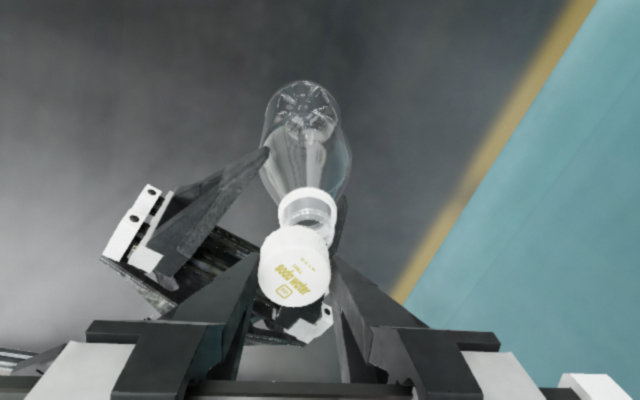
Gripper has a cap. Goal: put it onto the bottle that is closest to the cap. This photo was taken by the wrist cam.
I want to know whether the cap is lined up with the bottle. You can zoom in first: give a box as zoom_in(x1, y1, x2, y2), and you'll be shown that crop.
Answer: zoom_in(230, 180, 370, 320)
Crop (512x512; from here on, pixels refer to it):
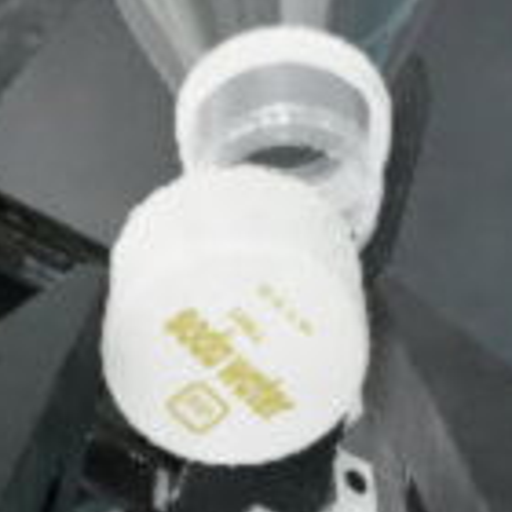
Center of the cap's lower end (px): [236, 274]
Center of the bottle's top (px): [288, 211]
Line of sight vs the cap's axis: 31°
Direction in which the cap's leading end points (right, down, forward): [-0.07, -0.38, 0.92]
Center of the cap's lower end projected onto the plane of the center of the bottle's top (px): [236, 192]

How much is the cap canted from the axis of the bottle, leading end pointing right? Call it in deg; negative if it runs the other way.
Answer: -1

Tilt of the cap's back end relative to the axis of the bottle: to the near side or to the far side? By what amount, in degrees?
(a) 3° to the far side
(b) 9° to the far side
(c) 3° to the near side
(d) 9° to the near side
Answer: d

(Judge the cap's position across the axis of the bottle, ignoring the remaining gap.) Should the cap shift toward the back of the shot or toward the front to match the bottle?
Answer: Toward the back
